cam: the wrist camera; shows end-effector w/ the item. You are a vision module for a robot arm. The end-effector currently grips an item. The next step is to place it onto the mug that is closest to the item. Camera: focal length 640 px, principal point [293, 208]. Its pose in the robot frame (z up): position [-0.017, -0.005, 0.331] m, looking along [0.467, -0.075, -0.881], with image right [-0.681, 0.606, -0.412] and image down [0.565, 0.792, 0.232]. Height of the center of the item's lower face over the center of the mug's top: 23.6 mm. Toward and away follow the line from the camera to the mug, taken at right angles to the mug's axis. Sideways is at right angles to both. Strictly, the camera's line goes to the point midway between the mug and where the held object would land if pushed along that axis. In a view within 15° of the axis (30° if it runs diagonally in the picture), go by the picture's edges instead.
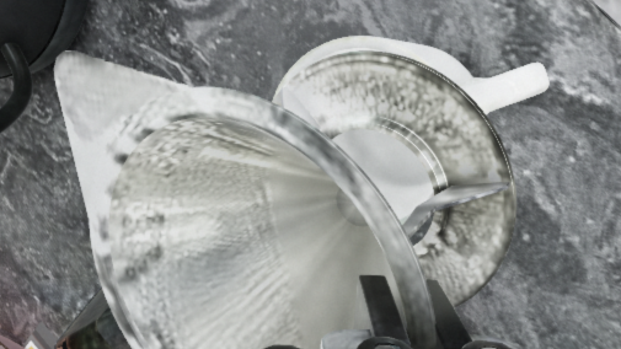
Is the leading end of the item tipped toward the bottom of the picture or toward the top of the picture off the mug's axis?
Up

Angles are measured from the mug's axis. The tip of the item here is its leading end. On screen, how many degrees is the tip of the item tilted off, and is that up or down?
3°, up

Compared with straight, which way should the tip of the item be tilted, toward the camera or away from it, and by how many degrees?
Away from the camera, 11°

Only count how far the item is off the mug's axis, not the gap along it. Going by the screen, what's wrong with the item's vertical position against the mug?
It's low

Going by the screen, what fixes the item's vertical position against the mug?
Bring it higher

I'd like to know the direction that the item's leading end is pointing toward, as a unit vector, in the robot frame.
[-0.19, -0.02, -0.98]

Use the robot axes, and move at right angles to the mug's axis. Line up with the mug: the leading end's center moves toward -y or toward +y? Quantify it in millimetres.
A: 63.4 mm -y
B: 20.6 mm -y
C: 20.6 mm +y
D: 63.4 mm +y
B

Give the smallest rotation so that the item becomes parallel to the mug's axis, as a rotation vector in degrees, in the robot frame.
[1, -11, 0]

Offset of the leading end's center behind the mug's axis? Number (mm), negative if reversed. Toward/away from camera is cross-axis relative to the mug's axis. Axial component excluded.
-5.2
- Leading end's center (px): [373, 192]
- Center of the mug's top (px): [356, 141]
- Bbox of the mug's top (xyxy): [266, 37, 458, 237]
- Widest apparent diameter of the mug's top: 203 px
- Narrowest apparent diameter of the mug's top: 191 px
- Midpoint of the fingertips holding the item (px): [393, 311]
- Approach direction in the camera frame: [0.41, -0.23, 0.88]
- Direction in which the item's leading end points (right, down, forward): [0.52, -0.35, 0.78]
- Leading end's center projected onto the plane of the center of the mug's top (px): [391, 179]
